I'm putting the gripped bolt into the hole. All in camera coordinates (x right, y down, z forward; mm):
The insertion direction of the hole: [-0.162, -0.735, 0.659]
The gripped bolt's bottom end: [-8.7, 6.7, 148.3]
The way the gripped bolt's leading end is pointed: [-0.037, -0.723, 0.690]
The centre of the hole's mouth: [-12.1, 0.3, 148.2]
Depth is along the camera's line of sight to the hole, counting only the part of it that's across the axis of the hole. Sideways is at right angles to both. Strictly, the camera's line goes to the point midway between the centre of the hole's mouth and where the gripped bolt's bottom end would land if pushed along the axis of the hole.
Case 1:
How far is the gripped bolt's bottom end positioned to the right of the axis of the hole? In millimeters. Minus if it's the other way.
2
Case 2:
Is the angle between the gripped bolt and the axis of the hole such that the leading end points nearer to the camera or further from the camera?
Further
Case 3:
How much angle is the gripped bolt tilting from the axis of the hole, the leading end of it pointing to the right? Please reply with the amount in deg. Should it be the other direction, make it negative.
7
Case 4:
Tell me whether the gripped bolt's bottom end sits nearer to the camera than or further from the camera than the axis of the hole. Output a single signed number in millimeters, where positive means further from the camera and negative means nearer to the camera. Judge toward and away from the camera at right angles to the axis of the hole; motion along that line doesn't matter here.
4
